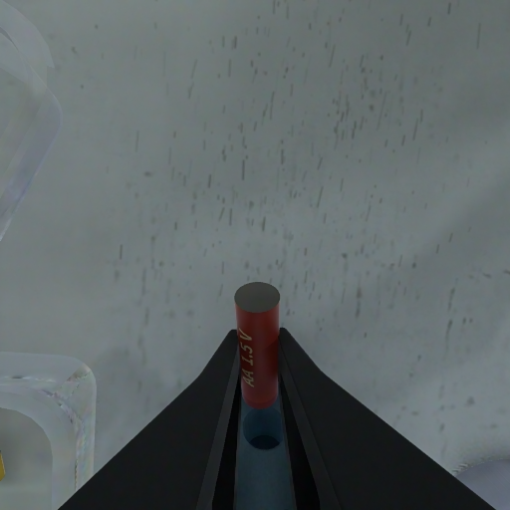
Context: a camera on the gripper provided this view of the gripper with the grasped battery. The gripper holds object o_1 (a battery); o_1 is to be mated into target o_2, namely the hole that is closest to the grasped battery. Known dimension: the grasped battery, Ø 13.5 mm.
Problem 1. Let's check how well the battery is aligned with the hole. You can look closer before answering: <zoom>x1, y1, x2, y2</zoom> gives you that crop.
<zoom>180, 280, 400, 500</zoom>
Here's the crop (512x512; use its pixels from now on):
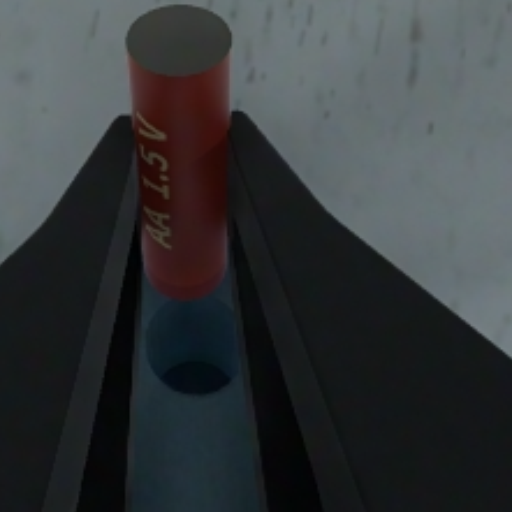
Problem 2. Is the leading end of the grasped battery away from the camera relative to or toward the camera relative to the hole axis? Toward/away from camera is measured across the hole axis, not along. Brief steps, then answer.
Leading end at (185, 265), hole at (195, 341)
Gap along the axis ≈ 16.4 mm
Pushed straight in, it lands at (186, 319)
Its miss has a component of 22.4 px away from the camera
Scale that way ≈ 5.7 px/mm
Offset = 22.4 / 5.7 = 3.9 mm
Final answer: away
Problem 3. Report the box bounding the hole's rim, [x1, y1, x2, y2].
[144, 293, 246, 395]
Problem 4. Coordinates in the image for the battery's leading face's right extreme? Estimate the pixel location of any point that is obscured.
(226, 264)
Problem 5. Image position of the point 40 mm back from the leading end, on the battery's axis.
(180, 90)
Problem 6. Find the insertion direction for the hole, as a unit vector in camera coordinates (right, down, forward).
[0.02, 0.83, 0.56]
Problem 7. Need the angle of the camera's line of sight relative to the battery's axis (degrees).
32 degrees
